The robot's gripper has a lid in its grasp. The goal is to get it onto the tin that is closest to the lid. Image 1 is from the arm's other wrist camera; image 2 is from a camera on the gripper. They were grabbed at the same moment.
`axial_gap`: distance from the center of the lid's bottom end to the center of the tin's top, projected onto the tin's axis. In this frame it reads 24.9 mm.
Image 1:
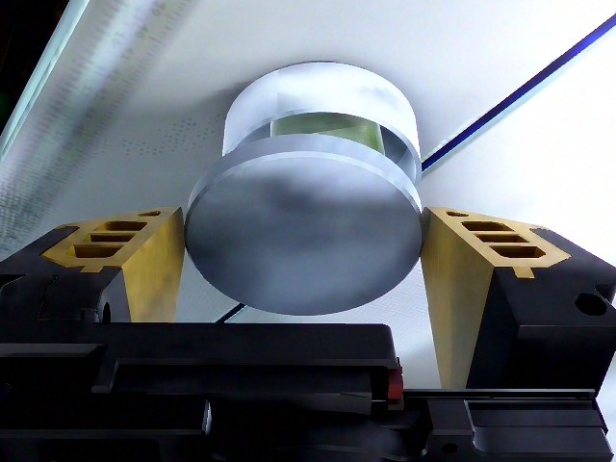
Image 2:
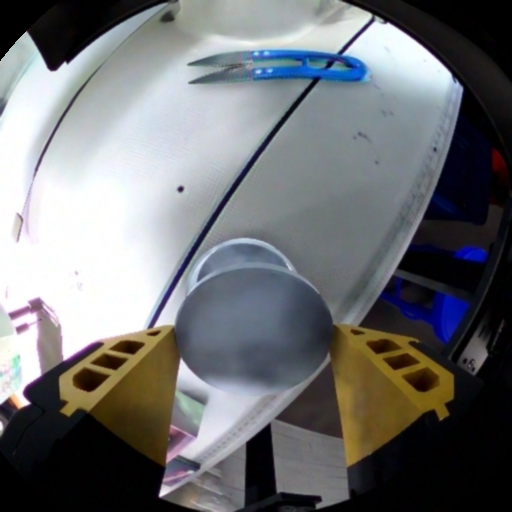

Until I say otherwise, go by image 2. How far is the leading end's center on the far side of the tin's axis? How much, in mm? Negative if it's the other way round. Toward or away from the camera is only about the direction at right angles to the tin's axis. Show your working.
Image 2: leading end at (253, 335), tin at (243, 299)
Image 1: leading end at (304, 225), tin at (321, 179)
Let g be the gap along the axis, d the offset away from image 2's camera, and s the offset to the right in image 2
s ≈ 6.3 mm
In image 2 it looks 15.3 mm out along the axis: 0.31 g + 0.95 d - 0.08 s = 15.3
In image 1 it looks 13.3 mm out along the axis: 0.77 g - 0.63 d - 0.08 s = 13.3
Solving: g = 24.9 mm, d = 8.5 mm
So: 8.5
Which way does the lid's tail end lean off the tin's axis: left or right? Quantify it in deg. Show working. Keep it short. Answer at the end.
Leading end at (253, 335)
10 mm back along its center line: (254, 349)
If it were straight, that would be at (253, 346)
The difference has a component of 0.4 px right
At about 2.48 px/mm, that's 0.4 / 2.48 = 0.2 mm
Its tail end leans asin(0.2 / 10) = 1° that way, so its leading end points left
So: right, 1°
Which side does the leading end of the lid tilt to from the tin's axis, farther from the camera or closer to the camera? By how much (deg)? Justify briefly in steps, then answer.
Leading end at (253, 335)
10 mm back along its center line: (254, 349)
If it were straight, that would be at (253, 346)
The difference has a component of 2.9 px farther from the camera
At about 2.08 px/mm, that's 2.9 / 2.08 = 1.4 mm
Its tail end leans asin(1.4 / 10) = 8° that way, so its leading end points closer to the camera
So: closer, 8°
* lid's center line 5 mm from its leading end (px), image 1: (304, 238)
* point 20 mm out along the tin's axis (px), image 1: (321, 230)
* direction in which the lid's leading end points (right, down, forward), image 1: [0.00, -0.73, 0.69]
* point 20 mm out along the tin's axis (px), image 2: (241, 313)
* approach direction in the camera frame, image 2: [-0.01, -0.12, 0.99]
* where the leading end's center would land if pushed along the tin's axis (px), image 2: (253, 315)
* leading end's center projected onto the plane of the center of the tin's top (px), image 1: (304, 161)
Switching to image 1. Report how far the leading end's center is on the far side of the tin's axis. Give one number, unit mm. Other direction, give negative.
-9.1
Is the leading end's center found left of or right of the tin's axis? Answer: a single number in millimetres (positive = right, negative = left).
-5.2
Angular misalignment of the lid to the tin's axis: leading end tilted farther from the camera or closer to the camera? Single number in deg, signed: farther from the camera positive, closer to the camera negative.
8
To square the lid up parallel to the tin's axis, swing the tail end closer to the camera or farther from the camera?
farther
